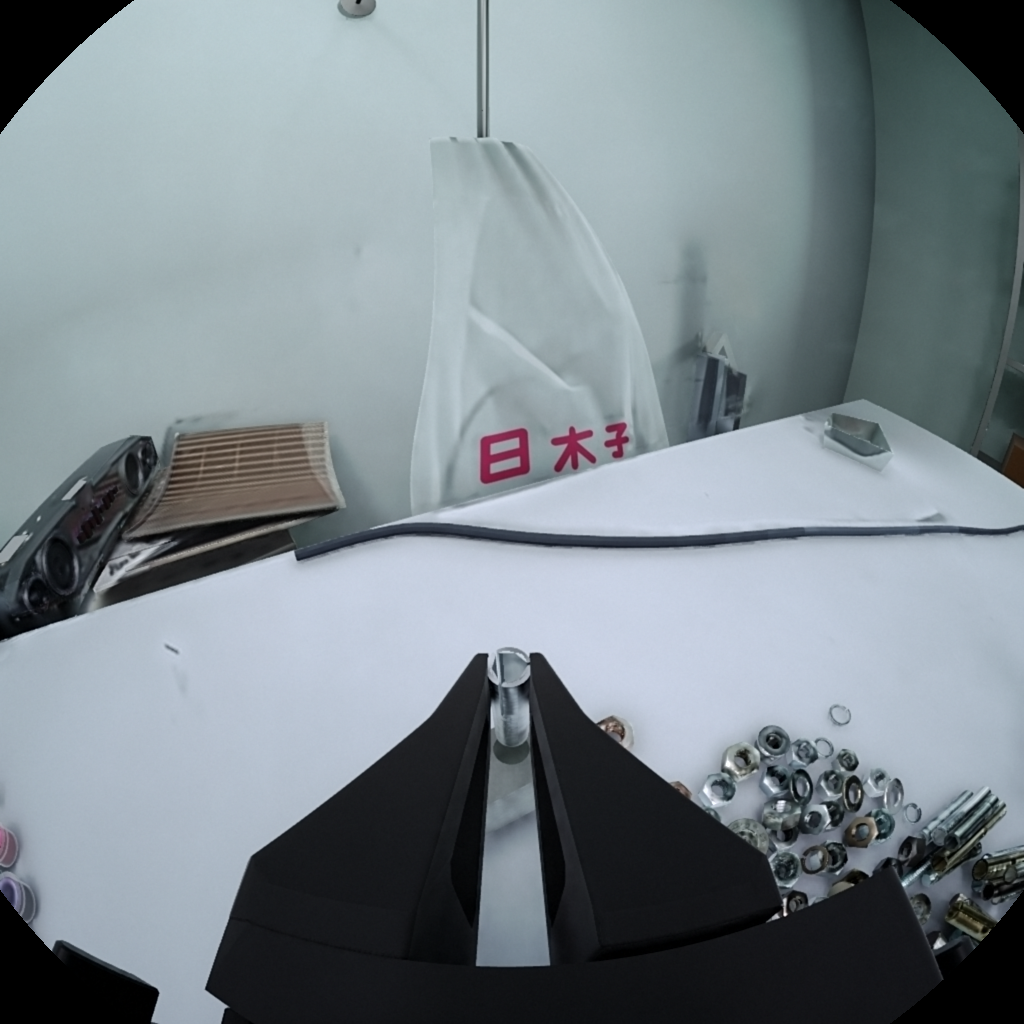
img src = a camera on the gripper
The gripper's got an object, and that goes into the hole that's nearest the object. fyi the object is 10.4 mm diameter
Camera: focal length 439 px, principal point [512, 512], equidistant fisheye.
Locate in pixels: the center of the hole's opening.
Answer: [511, 748]
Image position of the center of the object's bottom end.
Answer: [511, 731]
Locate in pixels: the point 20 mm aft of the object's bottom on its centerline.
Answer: [510, 709]
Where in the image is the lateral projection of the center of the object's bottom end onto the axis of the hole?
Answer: [511, 738]
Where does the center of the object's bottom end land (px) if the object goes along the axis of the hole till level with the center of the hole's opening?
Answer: [512, 741]
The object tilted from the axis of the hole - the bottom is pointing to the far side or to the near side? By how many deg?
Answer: 9° to the far side
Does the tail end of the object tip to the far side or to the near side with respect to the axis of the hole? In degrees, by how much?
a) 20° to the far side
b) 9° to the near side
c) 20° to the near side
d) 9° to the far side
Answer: b
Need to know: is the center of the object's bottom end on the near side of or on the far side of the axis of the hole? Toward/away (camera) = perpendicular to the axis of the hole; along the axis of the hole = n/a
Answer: far side
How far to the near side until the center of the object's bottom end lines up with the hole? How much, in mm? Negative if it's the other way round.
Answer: 2.6
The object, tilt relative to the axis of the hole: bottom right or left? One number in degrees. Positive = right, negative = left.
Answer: 1
